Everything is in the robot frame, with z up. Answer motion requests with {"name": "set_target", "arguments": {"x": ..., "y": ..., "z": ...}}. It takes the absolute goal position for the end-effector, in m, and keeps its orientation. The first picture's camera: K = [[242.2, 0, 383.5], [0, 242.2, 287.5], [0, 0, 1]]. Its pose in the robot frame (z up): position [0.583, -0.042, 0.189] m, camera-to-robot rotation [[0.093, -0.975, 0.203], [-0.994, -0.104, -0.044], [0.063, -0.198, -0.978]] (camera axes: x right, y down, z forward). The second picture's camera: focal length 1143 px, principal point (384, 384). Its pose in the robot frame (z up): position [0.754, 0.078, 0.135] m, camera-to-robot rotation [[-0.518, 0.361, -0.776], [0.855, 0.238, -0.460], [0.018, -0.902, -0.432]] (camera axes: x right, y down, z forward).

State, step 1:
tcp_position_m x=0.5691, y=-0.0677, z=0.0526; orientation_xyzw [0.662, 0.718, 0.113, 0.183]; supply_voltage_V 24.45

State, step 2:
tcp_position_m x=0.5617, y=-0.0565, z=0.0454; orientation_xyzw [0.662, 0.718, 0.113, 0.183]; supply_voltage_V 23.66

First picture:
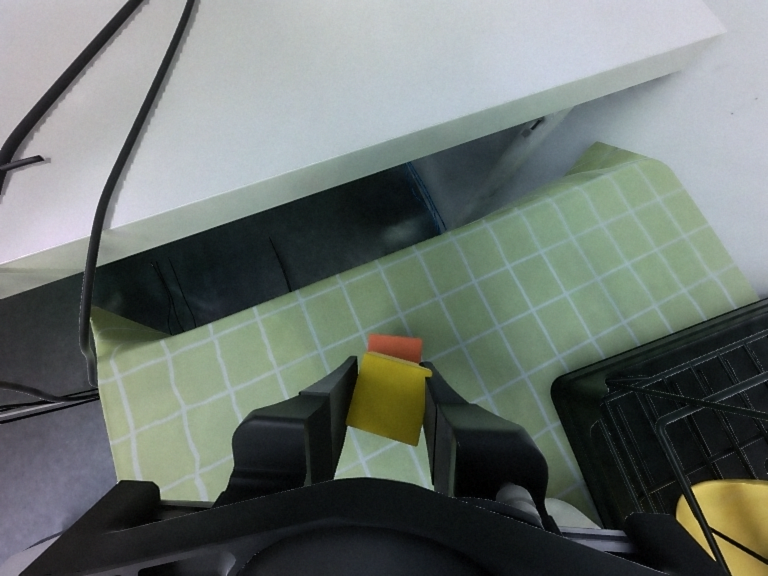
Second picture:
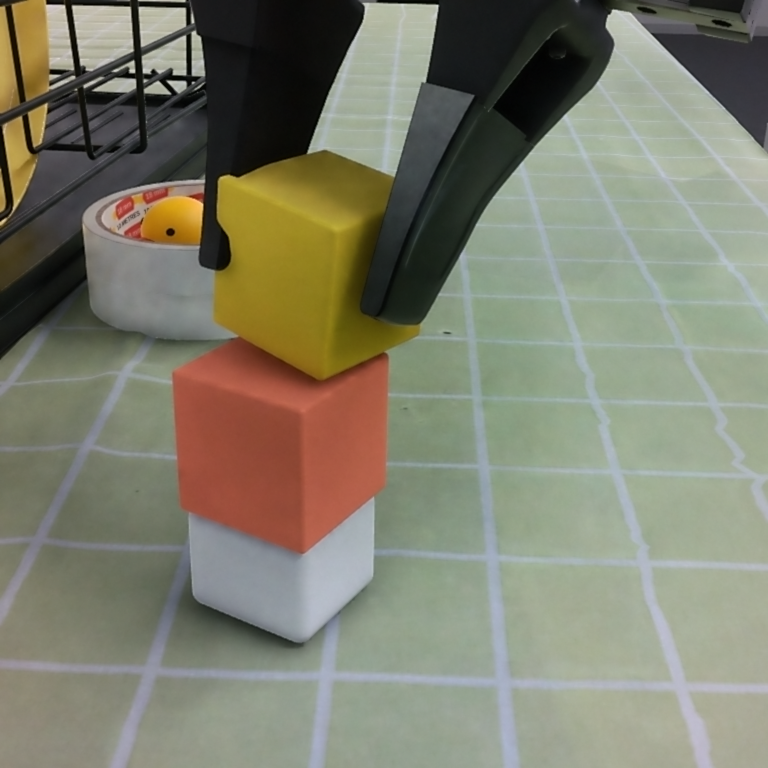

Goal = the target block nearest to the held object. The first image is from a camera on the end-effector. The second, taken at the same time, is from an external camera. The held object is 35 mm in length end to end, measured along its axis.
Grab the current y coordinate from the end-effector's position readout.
-0.0565
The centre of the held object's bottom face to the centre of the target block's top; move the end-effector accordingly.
{"name": "set_target", "arguments": {"x": 0.5741, "y": -0.0573, "z": 0.0422}}
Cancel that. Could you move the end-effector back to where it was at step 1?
{"name": "set_target", "arguments": {"x": 0.5691, "y": -0.0677, "z": 0.0526}}
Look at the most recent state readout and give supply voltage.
23.66 V
